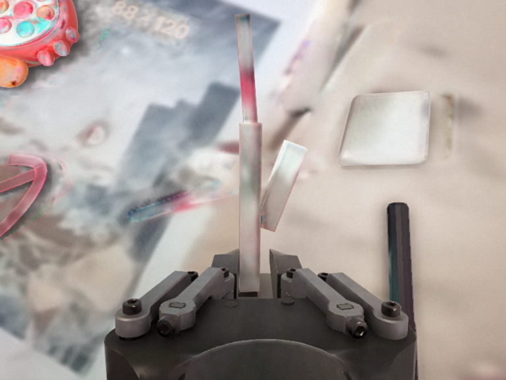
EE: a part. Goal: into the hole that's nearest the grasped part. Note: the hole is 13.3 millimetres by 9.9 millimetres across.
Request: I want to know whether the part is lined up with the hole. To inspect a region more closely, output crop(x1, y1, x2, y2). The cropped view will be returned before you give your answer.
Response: crop(190, 230, 290, 330)
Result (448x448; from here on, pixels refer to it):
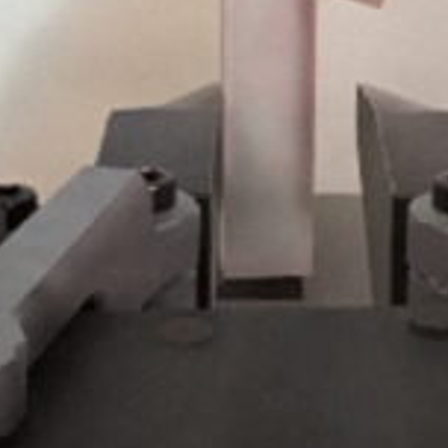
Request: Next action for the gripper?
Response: Swing the part's rear end 7.4° further from the camera, pivoting on its leading end. Turn it 4.1° clockwise, as seen from its rear end. Shift the part 2.0 mm to the left and 4.4 mm nearer to the camera. Then slide it straight in.
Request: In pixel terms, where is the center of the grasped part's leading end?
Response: (265,261)
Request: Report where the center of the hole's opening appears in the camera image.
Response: (249,284)
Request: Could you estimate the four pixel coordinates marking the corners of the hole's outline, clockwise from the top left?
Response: (196,269), (301,269), (304,300), (194,300)
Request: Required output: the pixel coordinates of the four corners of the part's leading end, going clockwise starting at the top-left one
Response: (220,248), (305,244), (312,275), (224,280)
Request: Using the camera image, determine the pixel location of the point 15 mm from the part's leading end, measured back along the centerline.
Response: (264,151)
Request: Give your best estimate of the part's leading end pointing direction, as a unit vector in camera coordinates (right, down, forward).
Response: [0.01, 0.97, 0.25]
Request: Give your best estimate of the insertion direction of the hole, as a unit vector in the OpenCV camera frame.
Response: [-0.01, 0.99, 0.12]
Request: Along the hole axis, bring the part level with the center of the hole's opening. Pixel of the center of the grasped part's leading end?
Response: (265,271)
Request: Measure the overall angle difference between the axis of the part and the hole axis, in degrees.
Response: 7.5
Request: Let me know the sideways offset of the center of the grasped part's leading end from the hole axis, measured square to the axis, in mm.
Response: 4.8
